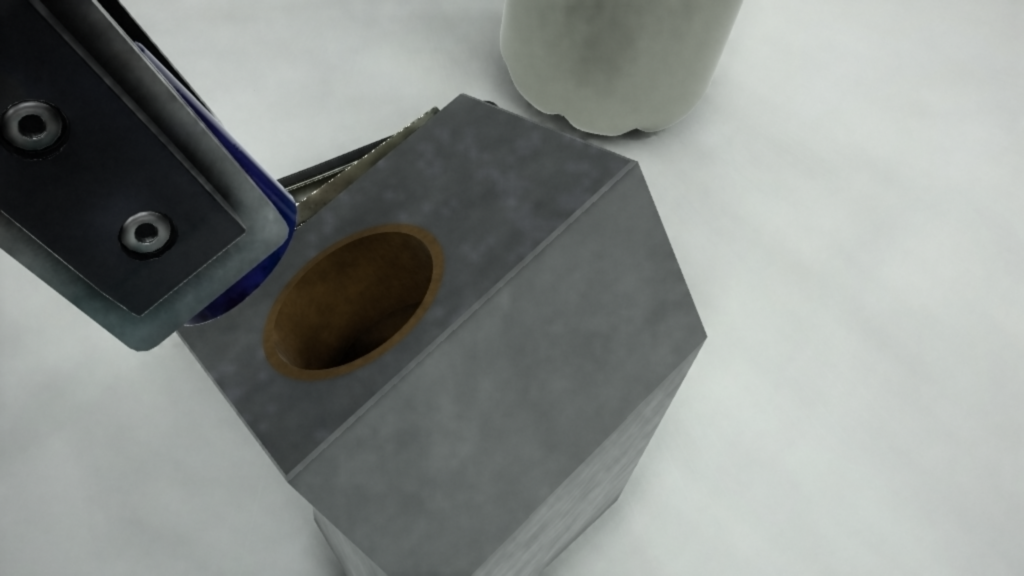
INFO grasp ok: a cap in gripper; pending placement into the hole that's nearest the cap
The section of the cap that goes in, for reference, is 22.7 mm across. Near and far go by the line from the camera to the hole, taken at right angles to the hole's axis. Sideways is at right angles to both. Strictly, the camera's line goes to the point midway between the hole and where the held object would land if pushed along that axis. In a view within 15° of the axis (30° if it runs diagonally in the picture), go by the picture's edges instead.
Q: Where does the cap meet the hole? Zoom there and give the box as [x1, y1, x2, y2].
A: [70, 106, 540, 576]
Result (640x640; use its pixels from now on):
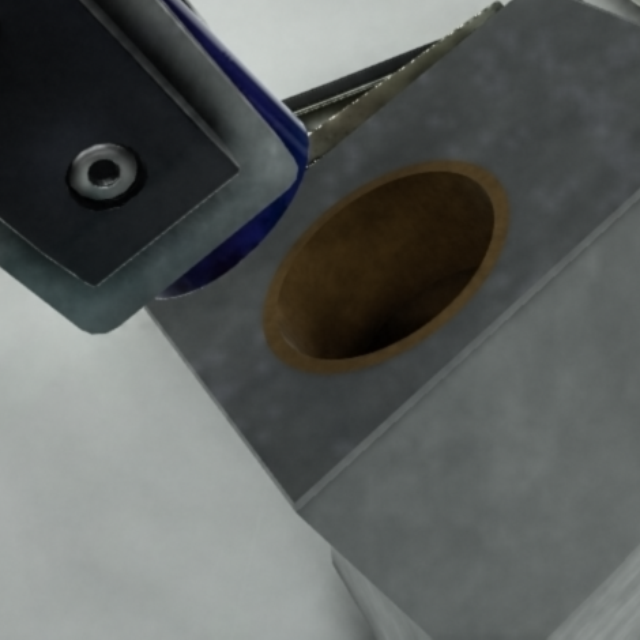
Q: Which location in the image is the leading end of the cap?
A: [219, 203]
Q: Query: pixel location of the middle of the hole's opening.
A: [383, 260]
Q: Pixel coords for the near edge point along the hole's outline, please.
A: [435, 317]
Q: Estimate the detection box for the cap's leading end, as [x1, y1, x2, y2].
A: [130, 114, 311, 301]
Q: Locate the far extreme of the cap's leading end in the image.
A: [189, 162]
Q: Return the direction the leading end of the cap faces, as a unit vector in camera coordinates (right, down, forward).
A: [0.49, 0.57, 0.66]
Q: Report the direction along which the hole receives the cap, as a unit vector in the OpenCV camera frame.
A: [0.39, 0.66, 0.65]
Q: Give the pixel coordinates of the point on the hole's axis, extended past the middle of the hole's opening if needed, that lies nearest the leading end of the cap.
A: [293, 145]
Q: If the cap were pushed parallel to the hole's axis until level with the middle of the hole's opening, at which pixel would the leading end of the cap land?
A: [317, 315]
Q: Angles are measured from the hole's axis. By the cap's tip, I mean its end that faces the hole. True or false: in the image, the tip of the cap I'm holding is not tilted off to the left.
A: True
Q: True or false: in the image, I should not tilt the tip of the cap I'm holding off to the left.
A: False
